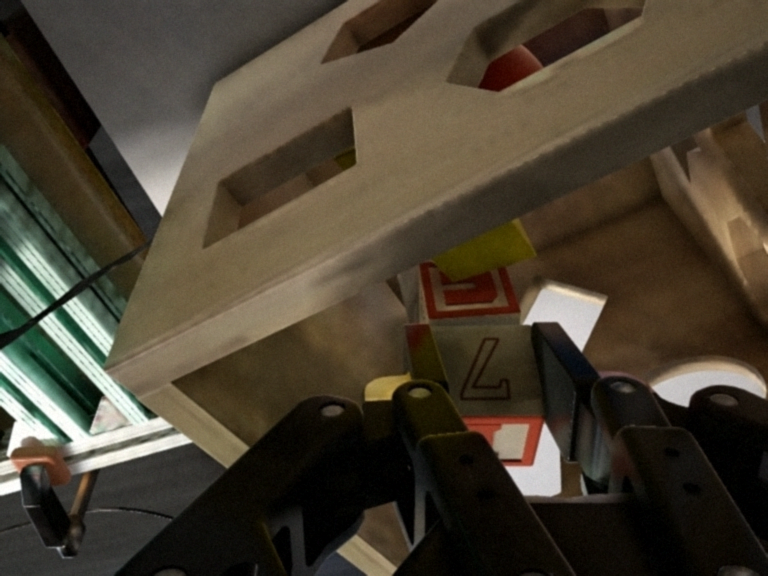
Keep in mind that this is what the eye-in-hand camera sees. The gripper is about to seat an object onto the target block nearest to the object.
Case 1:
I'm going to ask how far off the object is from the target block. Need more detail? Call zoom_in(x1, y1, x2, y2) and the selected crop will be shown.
zoom_in(300, 200, 580, 480)
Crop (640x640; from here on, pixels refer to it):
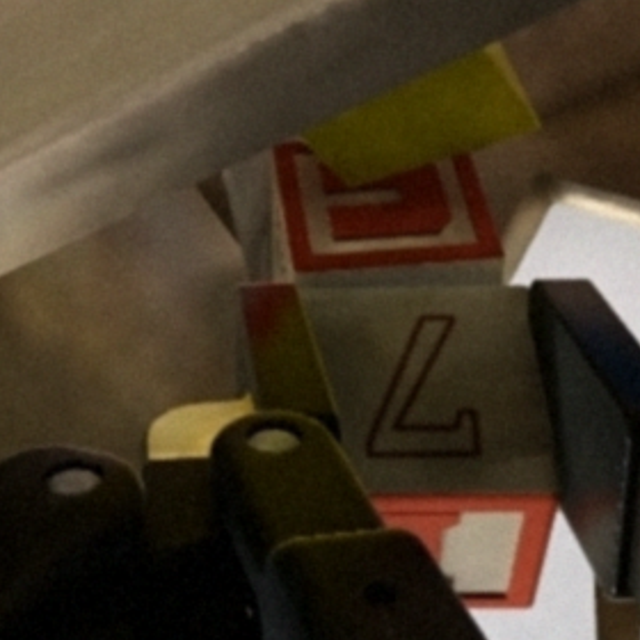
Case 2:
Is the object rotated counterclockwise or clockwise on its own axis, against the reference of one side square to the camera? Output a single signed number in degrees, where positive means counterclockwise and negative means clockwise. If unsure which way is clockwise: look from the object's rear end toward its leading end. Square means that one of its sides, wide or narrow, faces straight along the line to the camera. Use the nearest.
-5
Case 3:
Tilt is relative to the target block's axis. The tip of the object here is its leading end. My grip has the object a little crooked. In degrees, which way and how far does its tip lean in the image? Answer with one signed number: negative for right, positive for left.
-8°
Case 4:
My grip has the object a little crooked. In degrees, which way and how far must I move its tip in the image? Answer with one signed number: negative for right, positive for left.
8°
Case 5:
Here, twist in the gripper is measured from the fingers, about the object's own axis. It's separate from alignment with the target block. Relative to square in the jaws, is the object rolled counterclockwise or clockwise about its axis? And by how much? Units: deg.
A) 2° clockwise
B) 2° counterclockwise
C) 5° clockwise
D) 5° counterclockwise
D
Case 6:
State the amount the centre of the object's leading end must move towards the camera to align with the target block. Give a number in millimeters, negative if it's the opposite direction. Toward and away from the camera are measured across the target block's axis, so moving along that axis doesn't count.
-9.8
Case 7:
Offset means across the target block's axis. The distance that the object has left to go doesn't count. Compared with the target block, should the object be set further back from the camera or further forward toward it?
Further back
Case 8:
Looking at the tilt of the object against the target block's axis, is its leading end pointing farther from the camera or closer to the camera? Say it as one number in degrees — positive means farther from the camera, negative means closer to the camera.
-9
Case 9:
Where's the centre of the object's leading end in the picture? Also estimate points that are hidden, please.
(406, 350)
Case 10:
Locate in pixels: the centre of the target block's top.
(395, 341)
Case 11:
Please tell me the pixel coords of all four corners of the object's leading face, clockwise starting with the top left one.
(291, 283), (532, 280), (509, 409), (295, 410)
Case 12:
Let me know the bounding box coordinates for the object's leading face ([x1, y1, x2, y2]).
[291, 280, 532, 410]
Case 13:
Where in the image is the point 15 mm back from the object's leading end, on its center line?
(413, 448)
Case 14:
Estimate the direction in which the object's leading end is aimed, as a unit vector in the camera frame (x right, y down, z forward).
[0.04, -0.76, 0.65]
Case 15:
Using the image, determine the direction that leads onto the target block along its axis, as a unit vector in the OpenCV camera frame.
[-0.06, -0.63, 0.77]
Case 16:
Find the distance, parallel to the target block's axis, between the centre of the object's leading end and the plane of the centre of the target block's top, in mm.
11.4 mm
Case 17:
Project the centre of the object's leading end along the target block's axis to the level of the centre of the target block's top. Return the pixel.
(392, 291)
